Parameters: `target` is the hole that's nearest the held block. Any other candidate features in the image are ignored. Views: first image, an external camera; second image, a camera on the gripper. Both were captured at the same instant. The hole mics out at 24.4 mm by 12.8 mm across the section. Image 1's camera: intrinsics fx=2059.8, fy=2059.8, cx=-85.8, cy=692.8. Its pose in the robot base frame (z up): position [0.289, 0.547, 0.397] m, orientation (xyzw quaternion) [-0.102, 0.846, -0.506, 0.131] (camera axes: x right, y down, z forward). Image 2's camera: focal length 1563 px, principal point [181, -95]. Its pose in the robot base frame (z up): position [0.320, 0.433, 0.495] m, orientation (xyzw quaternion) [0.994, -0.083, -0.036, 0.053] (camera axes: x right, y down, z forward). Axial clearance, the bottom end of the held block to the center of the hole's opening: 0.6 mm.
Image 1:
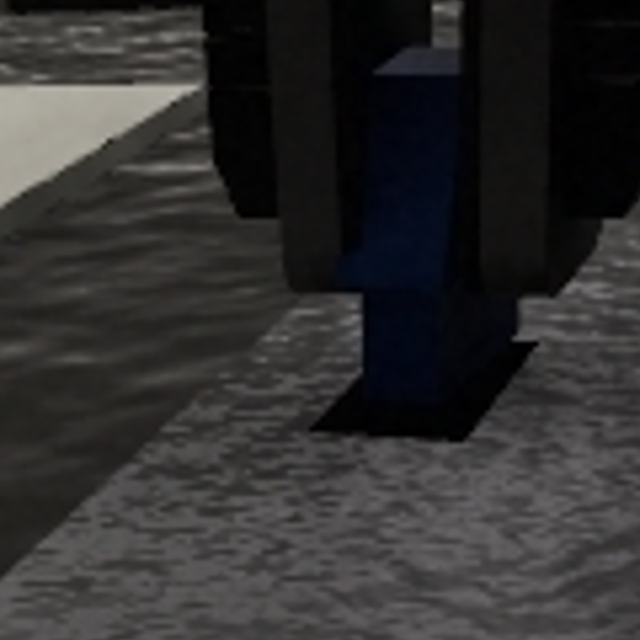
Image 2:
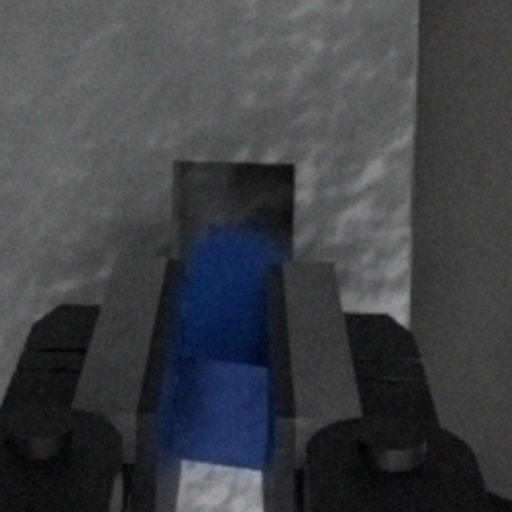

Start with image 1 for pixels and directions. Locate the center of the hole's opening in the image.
[427, 385]

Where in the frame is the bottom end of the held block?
[444, 364]

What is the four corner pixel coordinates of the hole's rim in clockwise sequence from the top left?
[395, 335], [540, 342], [464, 443], [306, 432]

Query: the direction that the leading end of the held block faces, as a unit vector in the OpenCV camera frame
[0.14, 0.88, 0.46]

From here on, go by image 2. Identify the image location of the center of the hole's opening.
[231, 275]

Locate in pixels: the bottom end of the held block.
[227, 310]

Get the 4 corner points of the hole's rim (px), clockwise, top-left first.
[172, 160], [295, 163], [290, 389], [169, 385]

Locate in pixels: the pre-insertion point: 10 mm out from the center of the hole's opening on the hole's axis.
[228, 310]

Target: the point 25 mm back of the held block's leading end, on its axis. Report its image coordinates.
[221, 411]

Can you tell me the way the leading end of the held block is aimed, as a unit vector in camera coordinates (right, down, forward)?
[0.05, -0.10, 0.99]

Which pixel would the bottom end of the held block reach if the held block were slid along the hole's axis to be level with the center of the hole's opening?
[227, 308]

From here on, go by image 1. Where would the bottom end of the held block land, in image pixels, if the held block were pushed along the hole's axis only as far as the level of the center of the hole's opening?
[444, 371]

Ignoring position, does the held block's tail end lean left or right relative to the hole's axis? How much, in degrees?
Left, 1 degree

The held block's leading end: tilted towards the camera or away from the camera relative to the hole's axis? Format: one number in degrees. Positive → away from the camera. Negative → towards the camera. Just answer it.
0

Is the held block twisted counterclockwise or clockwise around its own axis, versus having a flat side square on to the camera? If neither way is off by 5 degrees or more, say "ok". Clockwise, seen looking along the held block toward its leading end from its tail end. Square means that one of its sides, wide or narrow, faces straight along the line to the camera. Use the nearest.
Clockwise

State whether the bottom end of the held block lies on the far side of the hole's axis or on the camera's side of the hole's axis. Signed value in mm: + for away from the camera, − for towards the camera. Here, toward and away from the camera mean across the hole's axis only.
+3.4

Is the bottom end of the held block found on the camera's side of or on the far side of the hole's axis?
Far side

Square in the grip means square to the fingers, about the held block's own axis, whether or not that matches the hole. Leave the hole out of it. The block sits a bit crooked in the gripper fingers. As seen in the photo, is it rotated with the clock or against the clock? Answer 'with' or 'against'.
with

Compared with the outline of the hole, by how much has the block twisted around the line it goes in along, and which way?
Clockwise, 7°.

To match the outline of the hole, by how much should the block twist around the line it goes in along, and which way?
Anticlockwise, 7°.
